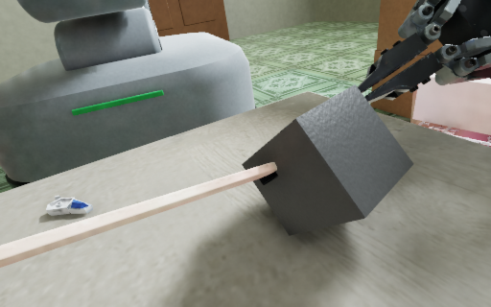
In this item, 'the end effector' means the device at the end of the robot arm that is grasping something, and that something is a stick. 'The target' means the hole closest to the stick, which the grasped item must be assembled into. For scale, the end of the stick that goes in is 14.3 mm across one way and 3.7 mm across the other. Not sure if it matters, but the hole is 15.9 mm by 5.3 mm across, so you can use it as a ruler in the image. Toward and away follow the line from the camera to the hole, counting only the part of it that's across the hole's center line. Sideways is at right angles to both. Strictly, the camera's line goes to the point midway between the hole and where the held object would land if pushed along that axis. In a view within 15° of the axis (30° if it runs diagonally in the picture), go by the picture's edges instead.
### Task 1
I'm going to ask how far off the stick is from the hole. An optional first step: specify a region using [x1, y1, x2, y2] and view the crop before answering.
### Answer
[160, 110, 330, 280]
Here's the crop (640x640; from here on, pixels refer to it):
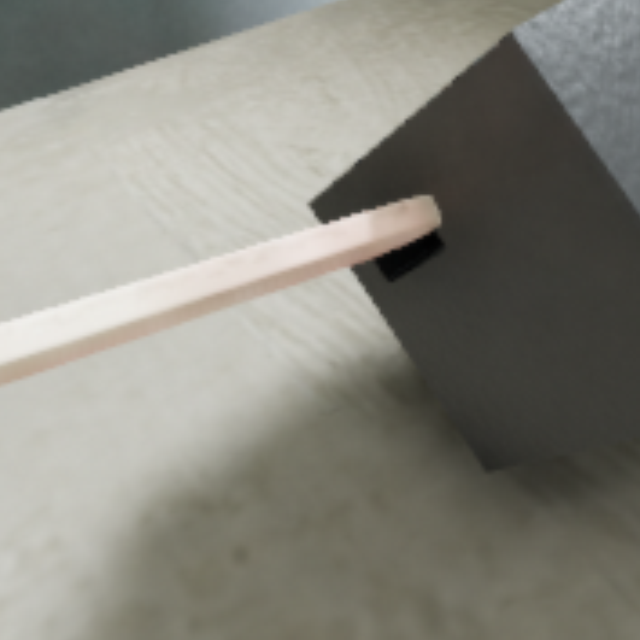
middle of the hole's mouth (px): (405, 250)
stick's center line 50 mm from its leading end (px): (47, 341)
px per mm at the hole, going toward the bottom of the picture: 7.6
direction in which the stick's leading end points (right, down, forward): [0.78, -0.20, 0.60]
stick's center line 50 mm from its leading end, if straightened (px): (80, 451)
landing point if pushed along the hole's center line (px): (432, 212)

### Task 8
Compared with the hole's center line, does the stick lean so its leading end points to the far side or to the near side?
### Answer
far side

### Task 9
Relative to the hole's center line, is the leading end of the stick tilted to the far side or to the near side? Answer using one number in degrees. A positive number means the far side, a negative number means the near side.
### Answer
7

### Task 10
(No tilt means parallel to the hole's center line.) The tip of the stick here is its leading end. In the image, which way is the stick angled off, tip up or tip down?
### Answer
Tip down

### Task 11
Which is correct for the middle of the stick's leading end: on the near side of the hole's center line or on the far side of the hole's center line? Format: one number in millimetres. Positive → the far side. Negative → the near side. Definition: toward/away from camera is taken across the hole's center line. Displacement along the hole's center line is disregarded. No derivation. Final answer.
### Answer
-9.7

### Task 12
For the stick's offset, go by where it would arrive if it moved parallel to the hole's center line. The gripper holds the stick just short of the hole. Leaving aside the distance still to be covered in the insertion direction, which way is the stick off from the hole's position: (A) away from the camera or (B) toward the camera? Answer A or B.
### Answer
B
